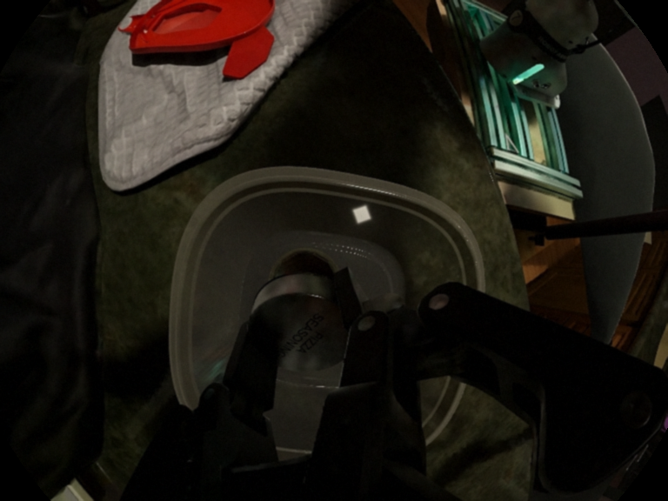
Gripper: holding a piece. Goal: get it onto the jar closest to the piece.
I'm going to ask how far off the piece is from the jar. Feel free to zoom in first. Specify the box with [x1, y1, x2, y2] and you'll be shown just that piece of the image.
[220, 210, 400, 390]
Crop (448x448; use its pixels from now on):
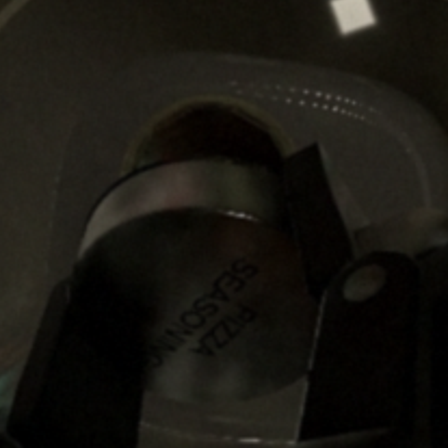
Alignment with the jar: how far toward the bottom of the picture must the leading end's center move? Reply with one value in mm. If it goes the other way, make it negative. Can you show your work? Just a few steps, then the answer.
Leading end at x=207, y=263, jar at x=212, y=196
Gap along the axis ≈ 17.3 mm
Pushed straight on, it lands at x=207, y=244
Its miss has a component of 48.6 px toward the bottom of the picture
Scale that way ≈ 4.94 px/mm
Offset = 48.6 / 4.94 = 9.8 mm
Answer: -9.8
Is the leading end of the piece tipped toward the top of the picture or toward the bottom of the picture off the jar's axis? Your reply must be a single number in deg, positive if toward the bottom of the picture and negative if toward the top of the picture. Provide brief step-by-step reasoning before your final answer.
Leading end at x=207, y=263
10 mm back along its center line: x=205, y=302
If it were straight, that would be at x=208, y=277
The difference has a component of 26.9 px toward the bottom of the picture
At about 5.96 px/mm, that's 26.9 / 5.96 = 4.5 mm
Its tail end leans asin(4.5 / 10) = 27° that way, so its leading end points toward the top of the picture
Answer: -27
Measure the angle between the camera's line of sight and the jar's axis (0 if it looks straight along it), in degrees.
7
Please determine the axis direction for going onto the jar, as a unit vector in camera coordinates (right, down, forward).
[-0.12, 0.03, 0.99]
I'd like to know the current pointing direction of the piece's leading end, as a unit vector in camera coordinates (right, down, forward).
[-0.06, -0.43, 0.90]
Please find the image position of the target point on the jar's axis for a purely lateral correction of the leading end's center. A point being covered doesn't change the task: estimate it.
x=213, y=207
